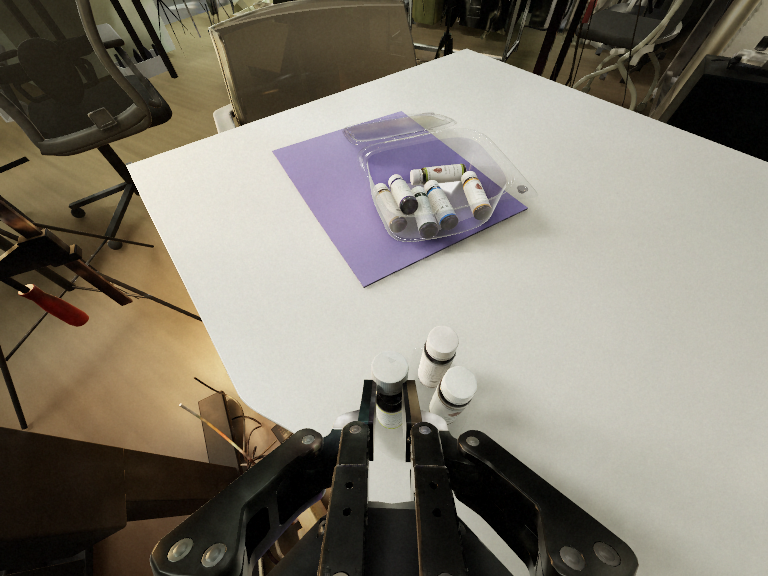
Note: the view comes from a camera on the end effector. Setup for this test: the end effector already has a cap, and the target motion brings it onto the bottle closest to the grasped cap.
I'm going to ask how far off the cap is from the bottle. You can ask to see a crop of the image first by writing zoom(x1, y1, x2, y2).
zoom(350, 330, 450, 430)
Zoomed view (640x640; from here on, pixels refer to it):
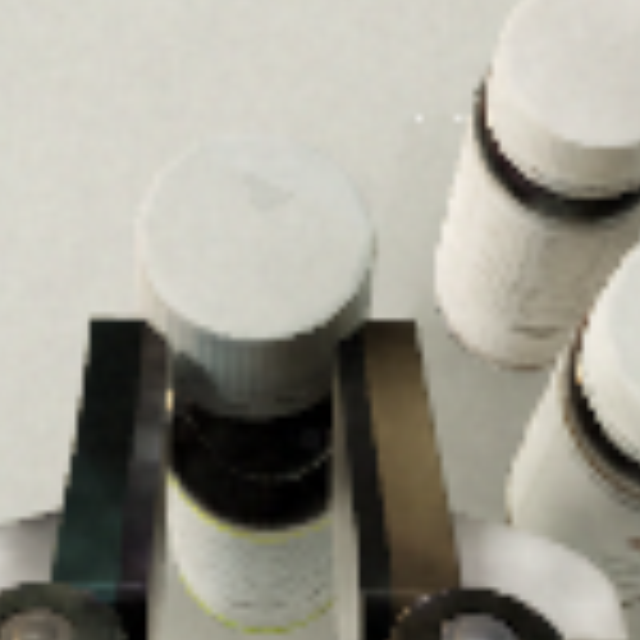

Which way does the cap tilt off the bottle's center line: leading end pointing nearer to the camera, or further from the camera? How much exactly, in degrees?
11° nearer

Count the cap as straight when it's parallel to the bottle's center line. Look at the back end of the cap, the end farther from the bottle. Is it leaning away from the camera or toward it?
Away

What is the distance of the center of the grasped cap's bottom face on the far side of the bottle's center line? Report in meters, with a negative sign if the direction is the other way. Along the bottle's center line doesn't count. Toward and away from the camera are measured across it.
0.0008
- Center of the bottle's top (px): (268, 387)
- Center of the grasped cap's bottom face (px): (251, 309)
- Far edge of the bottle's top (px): (269, 308)
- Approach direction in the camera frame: [0.01, 0.57, 0.82]
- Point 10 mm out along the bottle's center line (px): (269, 357)
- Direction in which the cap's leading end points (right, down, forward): [-0.01, 0.72, 0.69]
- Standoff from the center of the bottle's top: 0.0221 m
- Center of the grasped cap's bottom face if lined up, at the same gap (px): (270, 318)
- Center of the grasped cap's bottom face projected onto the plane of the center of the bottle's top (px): (251, 379)
